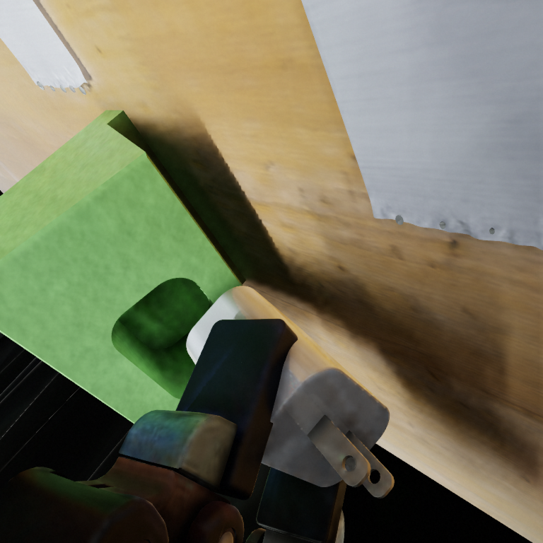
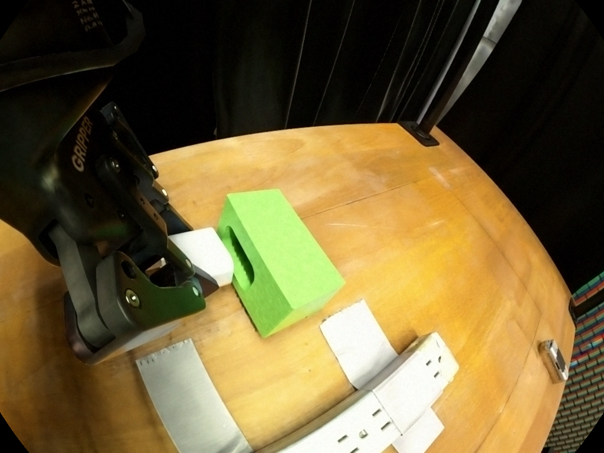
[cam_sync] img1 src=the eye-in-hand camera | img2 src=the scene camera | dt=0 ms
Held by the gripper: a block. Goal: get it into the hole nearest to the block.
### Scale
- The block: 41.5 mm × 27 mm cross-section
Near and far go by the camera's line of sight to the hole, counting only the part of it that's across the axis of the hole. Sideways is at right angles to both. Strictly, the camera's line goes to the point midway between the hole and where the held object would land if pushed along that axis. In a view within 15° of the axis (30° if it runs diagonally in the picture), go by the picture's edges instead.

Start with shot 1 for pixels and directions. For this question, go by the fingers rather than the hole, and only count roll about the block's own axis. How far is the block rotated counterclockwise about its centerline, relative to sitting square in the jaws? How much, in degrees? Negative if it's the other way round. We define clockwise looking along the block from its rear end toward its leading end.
8
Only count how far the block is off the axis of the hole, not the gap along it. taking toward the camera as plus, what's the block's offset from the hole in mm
-13.1 mm
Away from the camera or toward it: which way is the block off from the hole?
away
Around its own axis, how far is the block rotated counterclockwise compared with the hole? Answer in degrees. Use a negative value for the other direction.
11
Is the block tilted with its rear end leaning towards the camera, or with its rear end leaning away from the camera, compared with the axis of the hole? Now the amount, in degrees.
Towards, 1 degree
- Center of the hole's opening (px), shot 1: [184, 343]
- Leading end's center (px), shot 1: [249, 341]
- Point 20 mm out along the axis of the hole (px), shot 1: [212, 385]
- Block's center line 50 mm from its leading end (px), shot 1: [353, 459]
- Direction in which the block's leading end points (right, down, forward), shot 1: [-0.50, -0.40, 0.76]
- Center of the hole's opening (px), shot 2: [236, 258]
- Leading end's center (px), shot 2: [219, 255]
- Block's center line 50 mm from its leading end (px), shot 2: [152, 272]
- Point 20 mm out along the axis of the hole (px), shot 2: [208, 265]
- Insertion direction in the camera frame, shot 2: [0.74, -0.17, 0.66]
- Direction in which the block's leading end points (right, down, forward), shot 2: [0.73, -0.18, 0.66]
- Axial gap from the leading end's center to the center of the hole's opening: 3.3 mm
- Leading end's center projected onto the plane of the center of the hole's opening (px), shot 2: [223, 254]
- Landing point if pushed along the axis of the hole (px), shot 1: [244, 336]
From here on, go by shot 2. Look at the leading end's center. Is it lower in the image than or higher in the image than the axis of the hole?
Higher
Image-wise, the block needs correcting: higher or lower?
Lower
